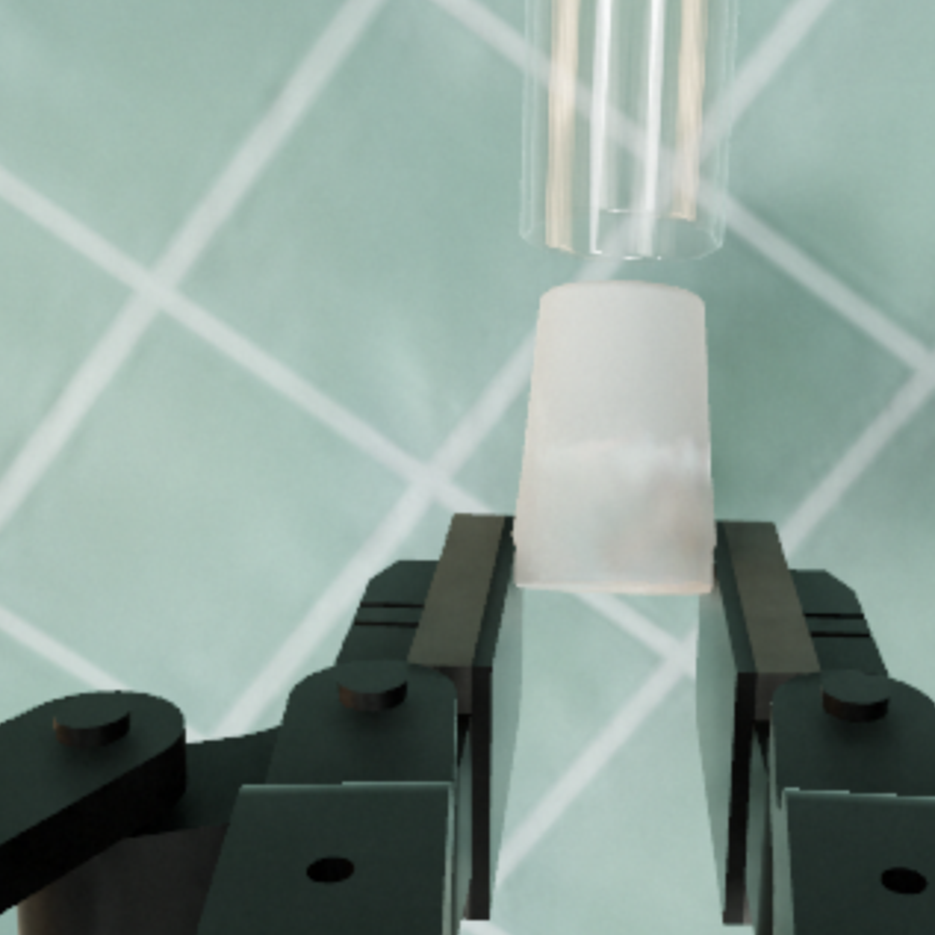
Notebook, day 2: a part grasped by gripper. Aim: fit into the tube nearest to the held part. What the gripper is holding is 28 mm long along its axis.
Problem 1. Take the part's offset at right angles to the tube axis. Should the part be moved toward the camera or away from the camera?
away from the camera

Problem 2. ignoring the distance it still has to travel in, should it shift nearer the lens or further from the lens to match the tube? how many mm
further from the lens, 3.1 mm

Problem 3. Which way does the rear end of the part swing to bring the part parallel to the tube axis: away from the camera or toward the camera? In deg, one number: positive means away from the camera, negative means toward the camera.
29

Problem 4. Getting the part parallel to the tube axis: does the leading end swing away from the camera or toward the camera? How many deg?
toward, 29°

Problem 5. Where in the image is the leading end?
(622, 297)

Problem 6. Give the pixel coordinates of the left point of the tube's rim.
(529, 233)

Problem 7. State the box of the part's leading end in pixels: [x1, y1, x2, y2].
[540, 278, 704, 315]

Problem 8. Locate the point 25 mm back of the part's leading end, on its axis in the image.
(613, 557)

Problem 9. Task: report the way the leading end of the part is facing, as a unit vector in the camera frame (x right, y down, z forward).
[0.03, -0.98, 0.19]

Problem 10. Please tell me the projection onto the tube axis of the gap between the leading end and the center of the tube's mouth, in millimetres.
5.2 mm

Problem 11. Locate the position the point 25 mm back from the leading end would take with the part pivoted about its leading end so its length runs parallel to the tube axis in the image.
(612, 533)

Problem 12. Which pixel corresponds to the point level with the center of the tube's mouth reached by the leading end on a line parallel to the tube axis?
(625, 245)
